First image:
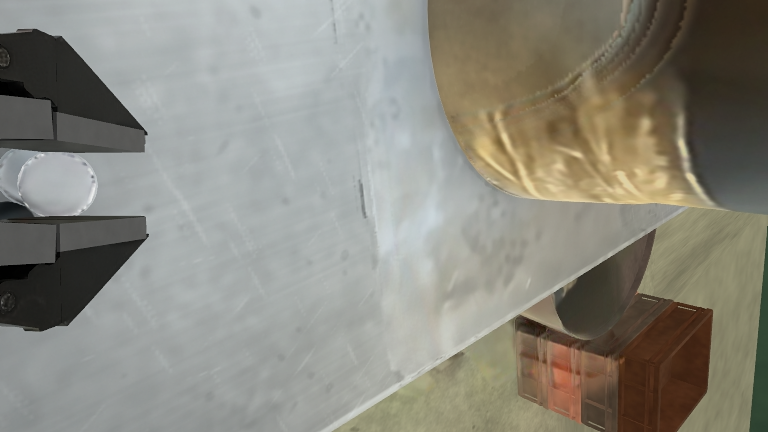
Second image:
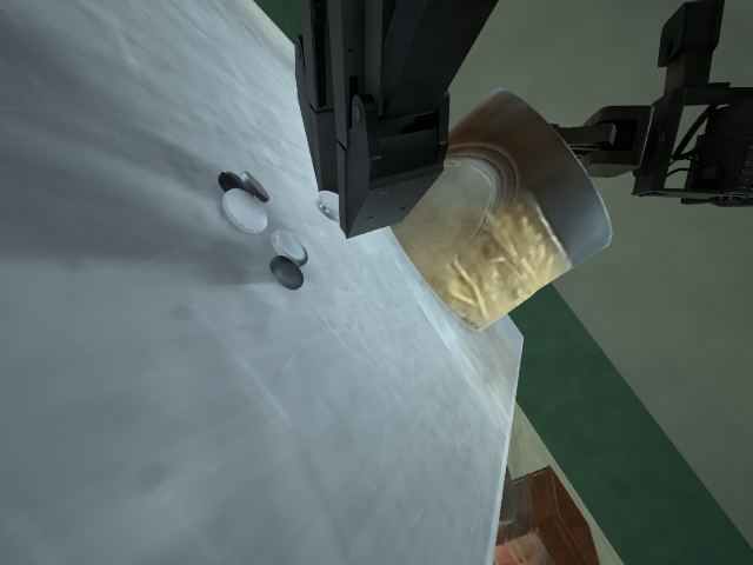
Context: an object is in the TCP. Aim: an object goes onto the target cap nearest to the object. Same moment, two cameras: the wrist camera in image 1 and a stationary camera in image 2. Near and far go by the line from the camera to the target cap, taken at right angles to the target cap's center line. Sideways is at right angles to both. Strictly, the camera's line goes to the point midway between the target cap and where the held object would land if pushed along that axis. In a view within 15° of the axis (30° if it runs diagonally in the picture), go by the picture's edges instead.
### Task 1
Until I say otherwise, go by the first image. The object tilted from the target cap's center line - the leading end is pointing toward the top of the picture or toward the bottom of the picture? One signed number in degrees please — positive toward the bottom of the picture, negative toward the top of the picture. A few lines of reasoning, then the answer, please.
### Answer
Leading end at [59, 184]
10 mm back along its center line: [55, 185]
If it were straight, that would be at [69, 188]
The difference has a component of 3.7 px toward the top of the picture
At about 3.75 px/mm, that's 3.7 / 3.75 = 1.0 mm
Its back end leans asin(1.0 / 10) = 6° that way, so its leading end points toward the bottom of the picture
So: 6
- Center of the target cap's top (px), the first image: [33, 176]
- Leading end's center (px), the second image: [335, 209]
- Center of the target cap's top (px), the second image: [292, 245]
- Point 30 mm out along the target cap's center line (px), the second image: [341, 202]
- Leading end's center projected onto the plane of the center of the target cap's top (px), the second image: [294, 246]
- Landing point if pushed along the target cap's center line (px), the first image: [36, 175]
